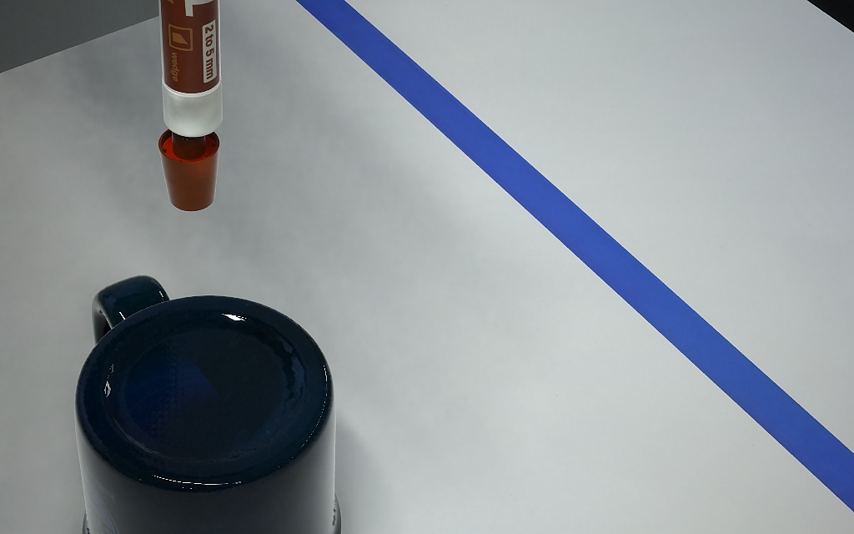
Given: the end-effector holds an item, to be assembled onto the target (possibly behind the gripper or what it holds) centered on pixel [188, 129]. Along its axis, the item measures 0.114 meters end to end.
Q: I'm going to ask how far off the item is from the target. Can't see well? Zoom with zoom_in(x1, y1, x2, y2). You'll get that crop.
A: zoom_in(110, 50, 270, 210)
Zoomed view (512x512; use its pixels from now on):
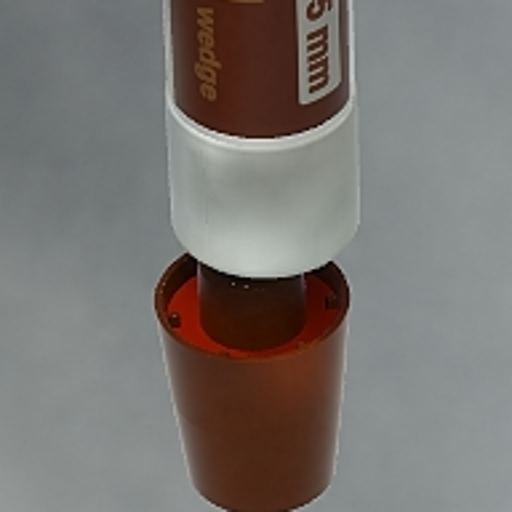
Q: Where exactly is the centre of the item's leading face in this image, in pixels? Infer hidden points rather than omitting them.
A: [265, 219]
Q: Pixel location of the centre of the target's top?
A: [249, 254]
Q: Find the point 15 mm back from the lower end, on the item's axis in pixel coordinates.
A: [261, 95]
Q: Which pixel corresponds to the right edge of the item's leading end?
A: [359, 216]
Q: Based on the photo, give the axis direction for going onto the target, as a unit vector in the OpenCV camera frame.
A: [-0.07, 0.70, 0.71]
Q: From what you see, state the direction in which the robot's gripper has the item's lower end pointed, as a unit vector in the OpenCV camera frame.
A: [-0.08, 0.70, 0.71]
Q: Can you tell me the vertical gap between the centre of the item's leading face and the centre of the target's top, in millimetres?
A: 6.8
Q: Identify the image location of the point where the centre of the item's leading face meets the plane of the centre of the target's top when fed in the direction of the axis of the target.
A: [268, 273]
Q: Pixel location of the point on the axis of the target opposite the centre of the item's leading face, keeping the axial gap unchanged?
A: [246, 200]
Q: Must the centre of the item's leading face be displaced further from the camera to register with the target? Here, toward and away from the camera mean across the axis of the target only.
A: yes
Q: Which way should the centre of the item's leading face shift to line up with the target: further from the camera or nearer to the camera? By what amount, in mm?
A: 2.9 mm further
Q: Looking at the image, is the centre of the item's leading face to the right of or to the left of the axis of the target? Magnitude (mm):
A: 1.7 mm right
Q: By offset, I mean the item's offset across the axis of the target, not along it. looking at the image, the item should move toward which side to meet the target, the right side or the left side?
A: the left side
